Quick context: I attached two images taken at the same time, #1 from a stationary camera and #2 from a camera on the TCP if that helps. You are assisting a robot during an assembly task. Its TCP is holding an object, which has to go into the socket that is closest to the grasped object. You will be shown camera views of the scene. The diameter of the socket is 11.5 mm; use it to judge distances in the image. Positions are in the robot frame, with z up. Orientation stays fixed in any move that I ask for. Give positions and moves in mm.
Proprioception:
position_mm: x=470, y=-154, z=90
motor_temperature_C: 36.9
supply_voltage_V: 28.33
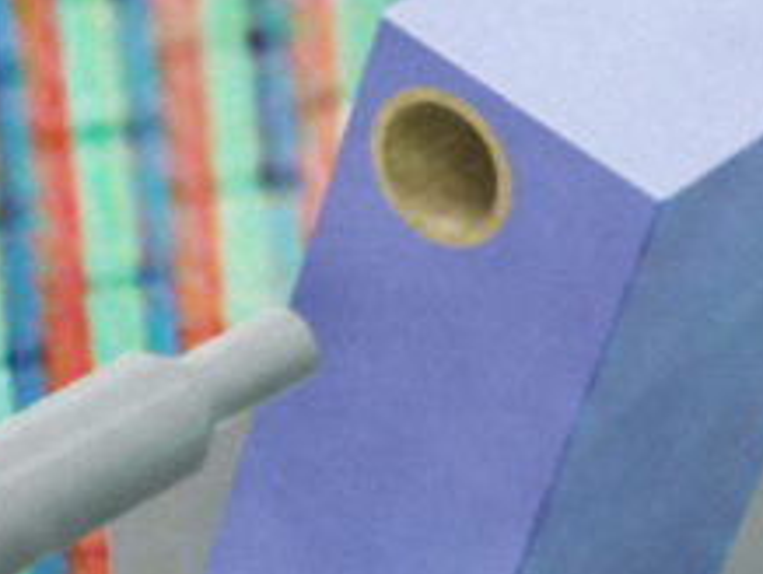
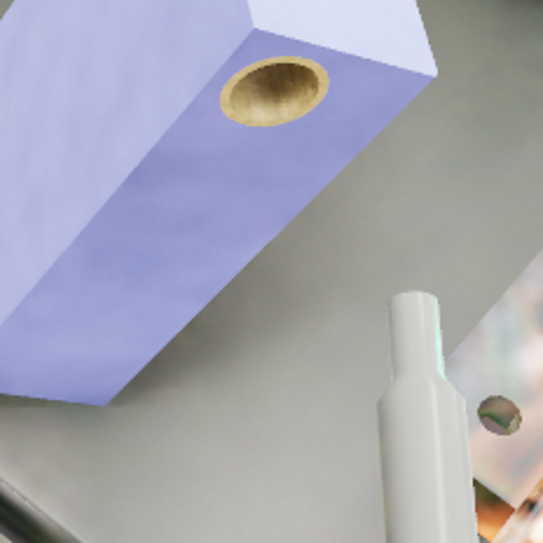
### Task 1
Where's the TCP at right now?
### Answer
x=470, y=-154, z=90
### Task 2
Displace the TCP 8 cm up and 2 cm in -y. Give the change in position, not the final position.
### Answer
x=0, y=-20, z=80
